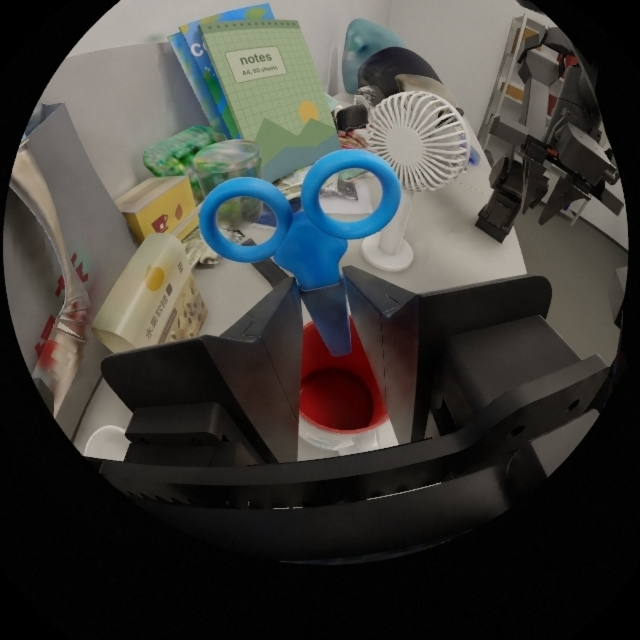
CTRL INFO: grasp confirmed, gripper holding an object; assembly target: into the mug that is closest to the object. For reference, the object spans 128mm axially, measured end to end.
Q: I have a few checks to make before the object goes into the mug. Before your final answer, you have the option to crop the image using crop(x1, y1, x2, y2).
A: crop(190, 170, 460, 440)
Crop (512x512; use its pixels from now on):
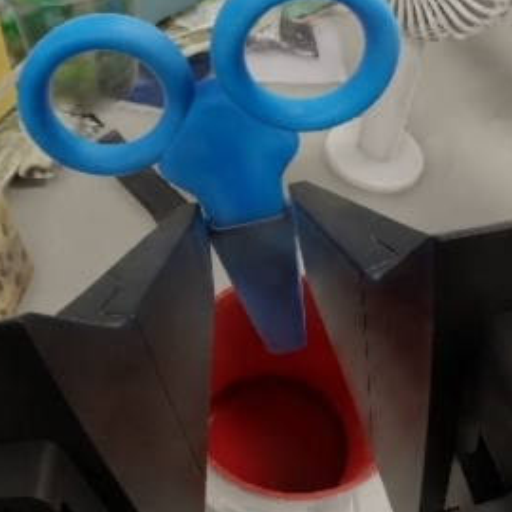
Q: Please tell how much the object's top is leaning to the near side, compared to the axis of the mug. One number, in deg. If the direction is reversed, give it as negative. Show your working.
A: Leading end at (287, 345)
50 mm back along its center line: (263, 266)
If it were straight, that would be at (311, 258)
The difference has a component of 18.2 px to the near side
At about 3.23 px/mm, that's 18.2 / 3.23 = 5.6 mm
Its top leans asin(5.6 / 50) = 6° that way, so its leading end points to the far side
So: 6
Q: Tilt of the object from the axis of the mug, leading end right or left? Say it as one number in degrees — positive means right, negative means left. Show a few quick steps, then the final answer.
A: Leading end at (287, 345)
50 mm back along its center line: (263, 266)
If it were straight, that would be at (311, 258)
The difference has a component of 42.3 px left
At about 3.97 px/mm, that's 42.3 / 3.97 = 10.7 mm
Its top leans asin(10.7 / 50) = 12° that way, so its leading end points right
So: 12
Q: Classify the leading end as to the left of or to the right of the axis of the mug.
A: Left
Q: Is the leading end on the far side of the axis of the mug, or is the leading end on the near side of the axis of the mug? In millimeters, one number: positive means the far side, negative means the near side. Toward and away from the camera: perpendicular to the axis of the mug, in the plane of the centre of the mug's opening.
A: 9.7
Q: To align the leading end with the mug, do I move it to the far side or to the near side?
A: Near side
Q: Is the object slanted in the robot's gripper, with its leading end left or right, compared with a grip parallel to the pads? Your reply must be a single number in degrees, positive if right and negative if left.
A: 2
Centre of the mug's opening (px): (296, 376)
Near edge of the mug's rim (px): (261, 488)
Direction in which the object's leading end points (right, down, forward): [0.19, 0.50, 0.85]
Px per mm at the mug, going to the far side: 2.8
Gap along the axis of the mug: 0.6 mm
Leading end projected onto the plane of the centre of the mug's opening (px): (287, 346)
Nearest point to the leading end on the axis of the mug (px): (296, 376)
